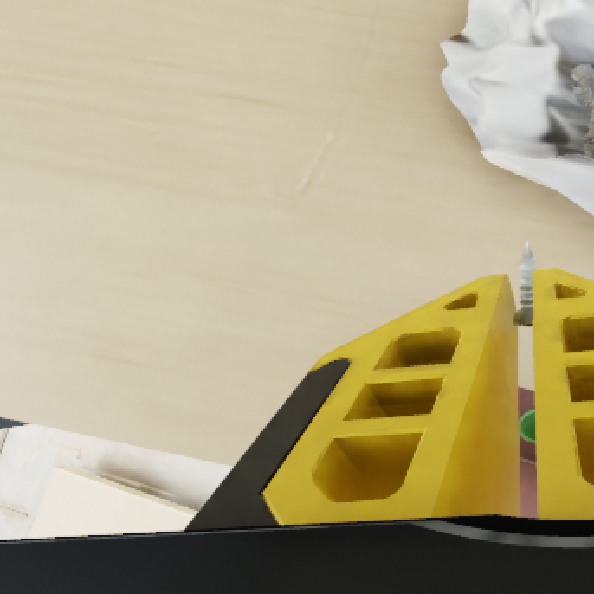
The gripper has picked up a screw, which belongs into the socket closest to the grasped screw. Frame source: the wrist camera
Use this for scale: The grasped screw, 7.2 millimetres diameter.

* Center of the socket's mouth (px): (544, 425)
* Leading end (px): (528, 323)
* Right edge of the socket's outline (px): (568, 424)
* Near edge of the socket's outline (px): (545, 441)
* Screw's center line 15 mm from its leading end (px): (527, 248)
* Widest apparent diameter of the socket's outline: 48 px
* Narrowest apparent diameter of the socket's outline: 31 px
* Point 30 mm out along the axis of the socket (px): (539, 306)

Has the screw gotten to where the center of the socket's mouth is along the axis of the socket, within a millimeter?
No
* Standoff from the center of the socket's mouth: 2.9 cm
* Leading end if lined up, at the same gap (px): (539, 311)
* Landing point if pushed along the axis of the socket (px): (534, 441)

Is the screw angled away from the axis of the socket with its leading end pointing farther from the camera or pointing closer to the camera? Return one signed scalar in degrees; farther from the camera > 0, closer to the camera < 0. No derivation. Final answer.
-11.0

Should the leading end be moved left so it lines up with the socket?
No

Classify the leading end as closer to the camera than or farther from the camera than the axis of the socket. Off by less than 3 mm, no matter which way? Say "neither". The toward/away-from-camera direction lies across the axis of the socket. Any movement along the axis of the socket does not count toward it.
Closer

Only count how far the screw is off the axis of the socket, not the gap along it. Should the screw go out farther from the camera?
Yes

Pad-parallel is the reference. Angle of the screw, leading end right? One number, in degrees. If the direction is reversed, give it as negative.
-6.5
